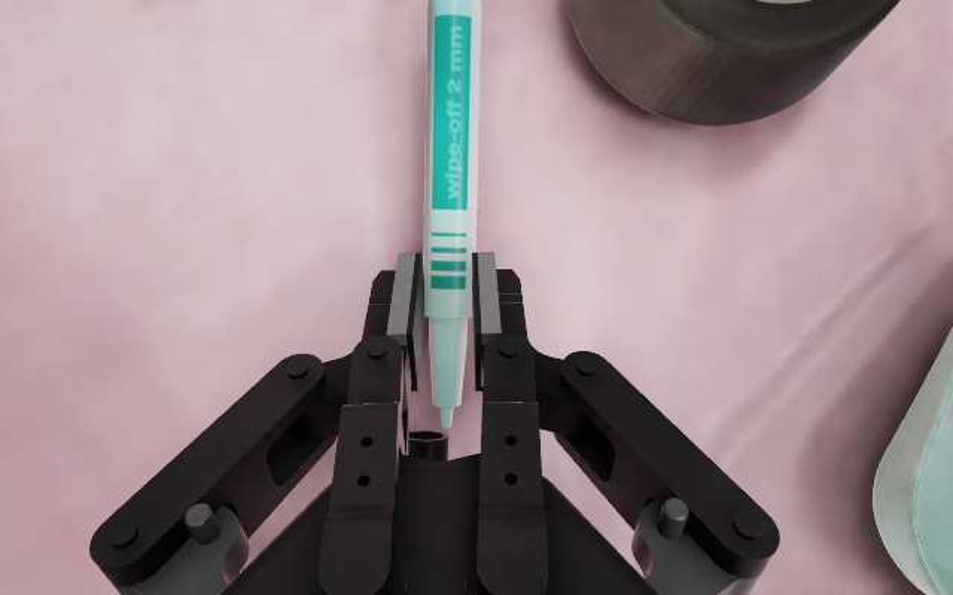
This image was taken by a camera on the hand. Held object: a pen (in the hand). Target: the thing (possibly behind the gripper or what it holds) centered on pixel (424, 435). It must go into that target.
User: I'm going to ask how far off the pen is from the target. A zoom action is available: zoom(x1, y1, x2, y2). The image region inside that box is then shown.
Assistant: zoom(350, 330, 510, 490)
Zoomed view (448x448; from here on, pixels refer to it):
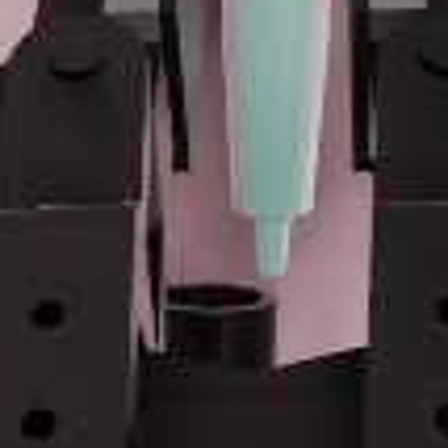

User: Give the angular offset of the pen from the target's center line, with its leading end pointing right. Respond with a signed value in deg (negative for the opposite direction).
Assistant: 1

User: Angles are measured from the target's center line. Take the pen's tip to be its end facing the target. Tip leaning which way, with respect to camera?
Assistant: Away from the camera.

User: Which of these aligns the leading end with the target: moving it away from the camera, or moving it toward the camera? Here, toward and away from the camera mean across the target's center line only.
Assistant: away

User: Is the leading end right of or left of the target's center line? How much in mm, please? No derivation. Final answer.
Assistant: 7.0 mm right

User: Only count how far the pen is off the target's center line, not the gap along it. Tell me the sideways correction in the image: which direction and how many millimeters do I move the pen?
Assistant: Left, 7.0 mm
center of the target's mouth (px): (210, 296)
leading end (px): (271, 275)
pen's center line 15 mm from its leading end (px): (273, 148)
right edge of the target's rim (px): (262, 297)
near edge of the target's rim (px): (209, 308)
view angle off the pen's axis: 72°
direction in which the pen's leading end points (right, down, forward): [-0.02, 0.99, 0.11]
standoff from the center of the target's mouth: 3.6 mm
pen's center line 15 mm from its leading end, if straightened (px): (275, 145)
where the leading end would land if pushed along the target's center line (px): (270, 307)
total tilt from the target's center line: 6°
